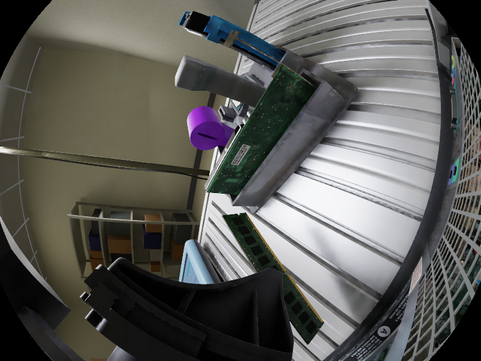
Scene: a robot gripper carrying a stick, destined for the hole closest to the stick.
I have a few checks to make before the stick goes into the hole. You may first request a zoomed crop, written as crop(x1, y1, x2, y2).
crop(130, 111, 380, 361)
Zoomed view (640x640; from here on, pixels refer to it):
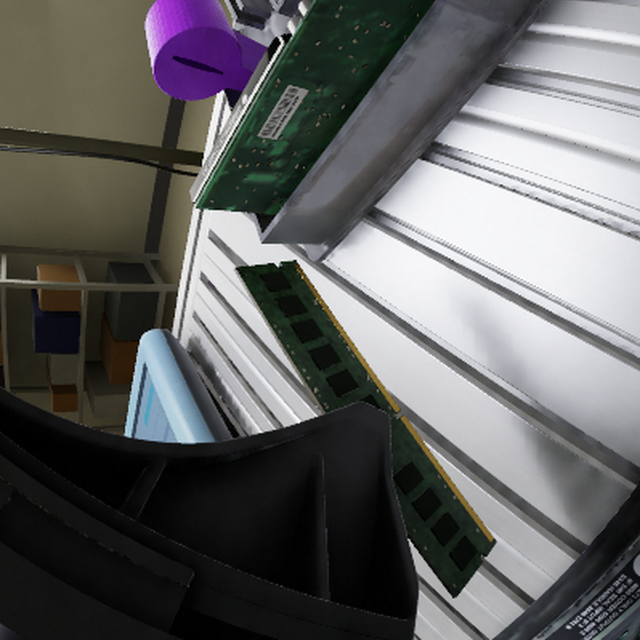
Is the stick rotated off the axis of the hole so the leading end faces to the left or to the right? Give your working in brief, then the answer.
Leading end at (266, 264)
50 mm back along its center line: (339, 376)
If it were straight, that would be at (311, 389)
The difference has a component of 31.2 px to the right
At about 3.02 px/mm, that's 31.2 / 3.02 = 10.3 mm
Its rear end leans asin(10.3 / 50) = 12° that way, so its leading end points to the left
So: left
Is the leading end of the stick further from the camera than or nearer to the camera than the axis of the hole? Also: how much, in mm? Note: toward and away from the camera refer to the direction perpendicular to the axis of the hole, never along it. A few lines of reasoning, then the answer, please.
Leading end at (266, 264), hole at (198, 65)
Gap along the axis ≈ 127.3 mm
Pushed straight in, it lands at (199, 65)
Its miss has a component of 0.5 px further from the camera
Scale that way ≈ 1.44 px/mm
Offset = 0.5 / 1.44 = 0.3 mm
So: 0.3 mm further
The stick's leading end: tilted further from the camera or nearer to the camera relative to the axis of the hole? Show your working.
If it were straight, the stick would be seen about 63° from end-on
It's seen about 65° from end-on
Its rear end leans 65 - 63 = 2° further from the camera, so its leading end points nearer to the camera
So: nearer
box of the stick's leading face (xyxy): [233, 259, 296, 269]
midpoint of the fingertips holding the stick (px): (367, 412)
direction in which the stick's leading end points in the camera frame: [-0.50, -0.68, 0.54]
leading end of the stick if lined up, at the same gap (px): (264, 264)
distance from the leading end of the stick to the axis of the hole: 0.9 mm
